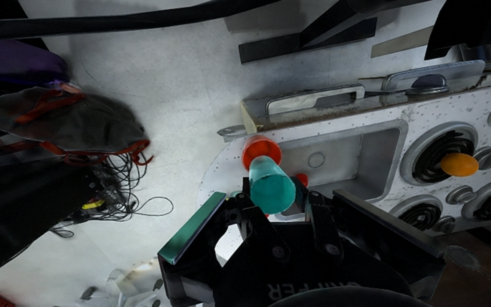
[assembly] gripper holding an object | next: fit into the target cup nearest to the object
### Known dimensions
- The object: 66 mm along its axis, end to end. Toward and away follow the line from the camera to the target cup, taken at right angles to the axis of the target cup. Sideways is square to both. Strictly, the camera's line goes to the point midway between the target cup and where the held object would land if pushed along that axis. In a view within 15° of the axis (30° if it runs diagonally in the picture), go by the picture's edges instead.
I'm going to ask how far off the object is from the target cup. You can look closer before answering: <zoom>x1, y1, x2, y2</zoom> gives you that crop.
<zoom>210, 100, 310, 200</zoom>
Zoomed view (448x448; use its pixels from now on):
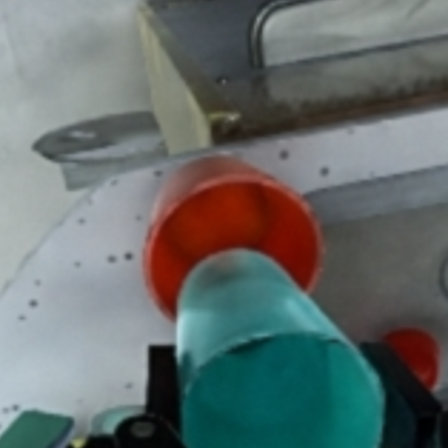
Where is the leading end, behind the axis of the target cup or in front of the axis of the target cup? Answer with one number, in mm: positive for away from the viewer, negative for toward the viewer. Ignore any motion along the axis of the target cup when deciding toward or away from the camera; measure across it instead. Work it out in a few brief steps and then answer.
Leading end at (235, 302), target cup at (234, 261)
Gap along the axis ≈ 5.1 mm
Pushed straight in, it lands at (232, 294)
Its miss has a component of 29.1 px away from the viewer
Scale that way ≈ 2.7 px/mm
Offset = 29.1 / 2.7 = 10.8 mm
Answer: +10.8
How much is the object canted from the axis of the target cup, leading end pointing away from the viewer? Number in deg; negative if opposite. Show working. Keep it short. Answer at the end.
Leading end at (235, 302)
50 mm back along its center line: (266, 387)
If it were straight, that would be at (273, 401)
The difference has a component of 14.9 px toward the viewer
At about 3.19 px/mm, that's 14.9 / 3.19 = 4.7 mm
Its tail end leans asin(4.7 / 50) = 5° that way, so its leading end points away from the viewer
Answer: +5
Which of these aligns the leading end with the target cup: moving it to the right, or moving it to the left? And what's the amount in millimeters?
4.6 mm right
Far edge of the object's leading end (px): (254, 349)
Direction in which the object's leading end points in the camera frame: [-0.05, -0.33, 0.94]
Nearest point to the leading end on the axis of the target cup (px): (237, 269)
